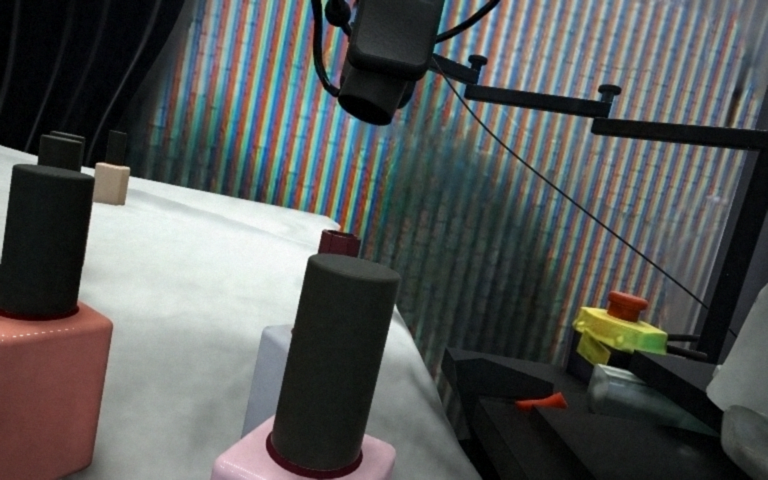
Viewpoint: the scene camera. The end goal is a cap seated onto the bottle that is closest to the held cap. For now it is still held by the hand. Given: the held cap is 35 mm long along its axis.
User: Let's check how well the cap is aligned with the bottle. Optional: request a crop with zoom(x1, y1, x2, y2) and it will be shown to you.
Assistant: zoom(250, 10, 540, 300)
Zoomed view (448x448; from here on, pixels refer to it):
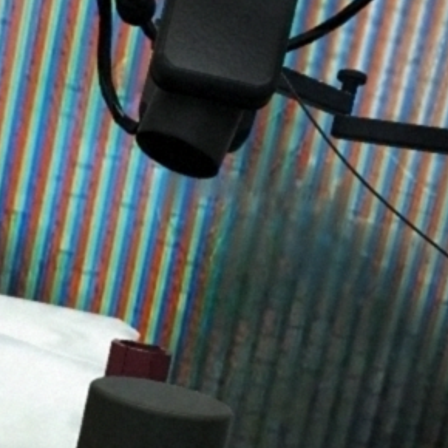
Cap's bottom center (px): (176, 156)
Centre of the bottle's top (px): (143, 346)
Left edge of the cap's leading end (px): (134, 138)
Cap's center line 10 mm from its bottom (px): (196, 109)
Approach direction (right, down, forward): [-0.22, 0.97, 0.13]
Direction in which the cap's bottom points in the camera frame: [-0.37, 0.92, -0.13]
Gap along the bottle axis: 36.6 mm
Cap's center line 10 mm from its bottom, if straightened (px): (187, 102)

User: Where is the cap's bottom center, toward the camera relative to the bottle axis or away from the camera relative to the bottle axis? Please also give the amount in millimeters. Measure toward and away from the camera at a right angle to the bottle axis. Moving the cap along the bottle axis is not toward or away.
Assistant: Hard to tell from this view: probably between 5.0 mm toward and 5.0 mm away. I'd look again from closer, or from another side.

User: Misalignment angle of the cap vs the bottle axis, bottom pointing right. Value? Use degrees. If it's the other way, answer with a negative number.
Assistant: -10

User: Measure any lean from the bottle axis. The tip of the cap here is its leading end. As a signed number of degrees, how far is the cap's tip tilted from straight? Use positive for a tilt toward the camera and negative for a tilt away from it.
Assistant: +14°

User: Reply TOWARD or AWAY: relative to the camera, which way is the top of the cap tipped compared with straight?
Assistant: AWAY
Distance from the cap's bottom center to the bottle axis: 1.8 mm
